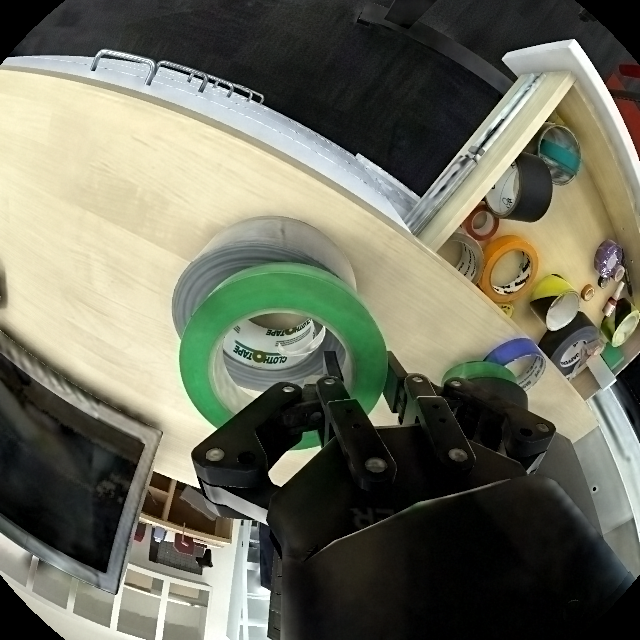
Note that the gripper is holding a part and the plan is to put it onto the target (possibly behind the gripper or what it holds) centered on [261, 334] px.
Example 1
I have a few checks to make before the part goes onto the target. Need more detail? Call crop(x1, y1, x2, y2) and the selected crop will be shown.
crop(60, 90, 450, 480)
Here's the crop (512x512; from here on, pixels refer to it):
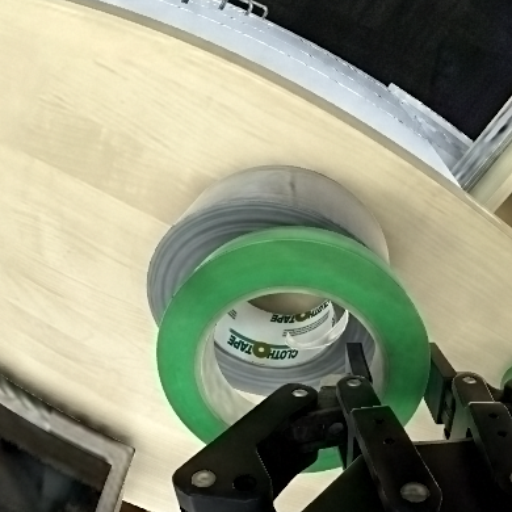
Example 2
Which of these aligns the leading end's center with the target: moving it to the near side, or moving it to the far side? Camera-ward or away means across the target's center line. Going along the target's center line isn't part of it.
Far side
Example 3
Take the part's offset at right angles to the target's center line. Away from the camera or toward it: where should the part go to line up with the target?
Away from it
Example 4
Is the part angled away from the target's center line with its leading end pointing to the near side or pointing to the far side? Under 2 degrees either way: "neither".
Far side
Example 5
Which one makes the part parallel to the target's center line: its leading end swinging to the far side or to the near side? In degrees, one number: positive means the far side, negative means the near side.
-18
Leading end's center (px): [291, 350]
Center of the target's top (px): [264, 321]
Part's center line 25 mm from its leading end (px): [287, 379]
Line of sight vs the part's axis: 30 degrees
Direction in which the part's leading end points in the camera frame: [-0.04, -0.37, 0.93]
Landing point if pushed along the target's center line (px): [298, 313]
